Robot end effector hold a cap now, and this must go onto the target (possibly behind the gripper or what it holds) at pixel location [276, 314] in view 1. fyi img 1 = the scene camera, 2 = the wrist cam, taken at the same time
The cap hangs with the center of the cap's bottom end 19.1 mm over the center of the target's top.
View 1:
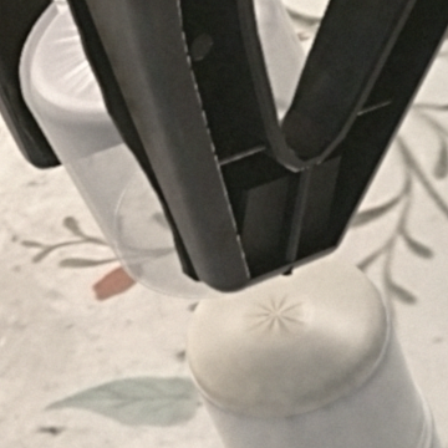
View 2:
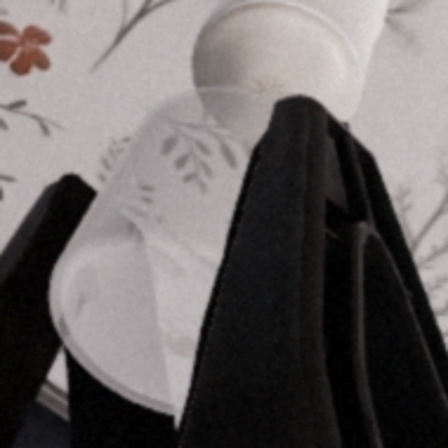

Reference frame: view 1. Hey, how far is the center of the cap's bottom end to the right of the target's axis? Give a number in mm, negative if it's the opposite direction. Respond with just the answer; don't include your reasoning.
-0.1

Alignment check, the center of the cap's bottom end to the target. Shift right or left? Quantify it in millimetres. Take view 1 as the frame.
0.1 mm right

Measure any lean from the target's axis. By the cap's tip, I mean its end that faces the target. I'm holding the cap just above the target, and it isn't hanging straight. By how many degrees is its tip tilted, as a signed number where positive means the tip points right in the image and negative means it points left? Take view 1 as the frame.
3°

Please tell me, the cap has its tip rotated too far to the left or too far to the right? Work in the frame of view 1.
Too far to the right.

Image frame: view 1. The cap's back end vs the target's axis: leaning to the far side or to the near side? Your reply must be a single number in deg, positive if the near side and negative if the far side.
0

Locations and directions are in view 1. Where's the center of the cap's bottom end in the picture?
[228, 199]

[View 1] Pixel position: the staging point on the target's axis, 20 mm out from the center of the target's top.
[227, 194]

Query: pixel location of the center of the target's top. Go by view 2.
[269, 91]

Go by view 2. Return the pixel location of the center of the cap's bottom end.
[236, 183]

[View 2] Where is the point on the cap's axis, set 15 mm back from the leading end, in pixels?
[199, 268]

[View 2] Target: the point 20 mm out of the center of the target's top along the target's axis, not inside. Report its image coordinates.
[232, 188]

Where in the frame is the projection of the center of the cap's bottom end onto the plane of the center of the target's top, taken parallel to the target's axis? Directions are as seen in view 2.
[271, 90]

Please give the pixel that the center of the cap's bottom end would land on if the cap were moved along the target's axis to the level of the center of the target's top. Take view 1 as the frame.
[275, 313]

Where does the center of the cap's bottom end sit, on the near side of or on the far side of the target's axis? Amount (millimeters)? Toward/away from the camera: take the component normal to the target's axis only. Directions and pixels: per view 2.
0.2 mm to the near side
